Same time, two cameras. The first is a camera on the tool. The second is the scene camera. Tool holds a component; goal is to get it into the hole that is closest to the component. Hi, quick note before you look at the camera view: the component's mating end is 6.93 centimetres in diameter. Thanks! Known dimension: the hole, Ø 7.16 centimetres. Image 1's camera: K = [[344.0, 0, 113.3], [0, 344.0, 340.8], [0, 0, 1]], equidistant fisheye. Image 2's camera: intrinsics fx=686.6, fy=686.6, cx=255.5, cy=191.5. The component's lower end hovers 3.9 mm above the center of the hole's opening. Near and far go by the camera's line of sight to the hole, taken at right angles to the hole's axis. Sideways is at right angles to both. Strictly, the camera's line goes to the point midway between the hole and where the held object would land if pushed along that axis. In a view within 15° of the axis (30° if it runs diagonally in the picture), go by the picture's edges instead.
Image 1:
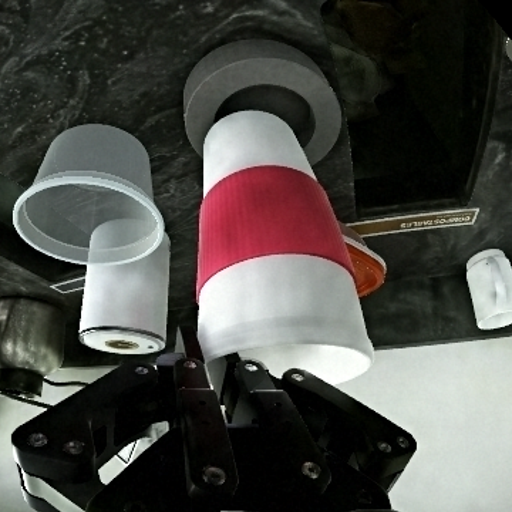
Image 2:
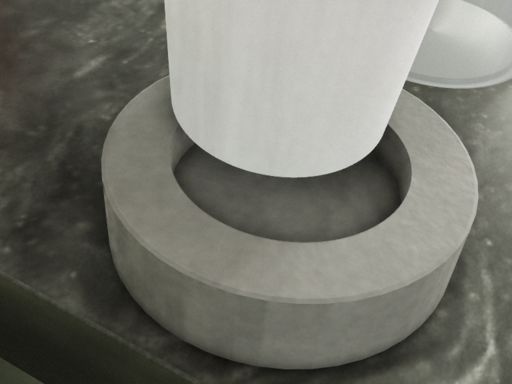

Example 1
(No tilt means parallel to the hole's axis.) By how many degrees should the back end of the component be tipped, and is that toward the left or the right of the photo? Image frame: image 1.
1.6°, toward the left.

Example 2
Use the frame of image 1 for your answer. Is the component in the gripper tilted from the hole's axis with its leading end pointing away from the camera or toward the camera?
away

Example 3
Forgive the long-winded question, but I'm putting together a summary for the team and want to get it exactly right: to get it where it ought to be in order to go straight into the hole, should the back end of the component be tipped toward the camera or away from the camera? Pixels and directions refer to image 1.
Away

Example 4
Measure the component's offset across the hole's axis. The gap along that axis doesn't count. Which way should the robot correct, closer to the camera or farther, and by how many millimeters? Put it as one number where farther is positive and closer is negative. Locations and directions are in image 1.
-15 mm

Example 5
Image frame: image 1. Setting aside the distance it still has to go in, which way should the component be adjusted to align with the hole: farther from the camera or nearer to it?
Nearer

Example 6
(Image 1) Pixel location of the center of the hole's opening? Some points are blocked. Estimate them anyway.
[265, 126]

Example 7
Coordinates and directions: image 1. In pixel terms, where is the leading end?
[250, 148]

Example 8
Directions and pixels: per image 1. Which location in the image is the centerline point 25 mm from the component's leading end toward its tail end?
[256, 171]

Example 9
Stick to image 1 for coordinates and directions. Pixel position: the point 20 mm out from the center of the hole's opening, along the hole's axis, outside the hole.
[270, 145]

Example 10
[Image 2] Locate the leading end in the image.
[279, 102]

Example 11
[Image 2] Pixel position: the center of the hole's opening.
[291, 153]

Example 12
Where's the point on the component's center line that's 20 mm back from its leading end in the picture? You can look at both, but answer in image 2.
[288, 49]

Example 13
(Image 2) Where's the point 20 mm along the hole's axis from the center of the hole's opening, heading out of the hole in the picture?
[298, 98]

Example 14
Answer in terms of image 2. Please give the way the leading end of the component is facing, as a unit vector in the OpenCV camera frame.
[-0.10, 0.68, 0.72]

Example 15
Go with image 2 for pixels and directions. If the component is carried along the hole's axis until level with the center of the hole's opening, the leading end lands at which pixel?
[278, 112]

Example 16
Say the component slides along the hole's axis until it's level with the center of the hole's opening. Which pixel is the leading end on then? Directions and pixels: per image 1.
[249, 144]

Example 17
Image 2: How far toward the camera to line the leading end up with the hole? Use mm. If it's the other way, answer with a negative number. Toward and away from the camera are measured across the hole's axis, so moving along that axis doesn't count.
20
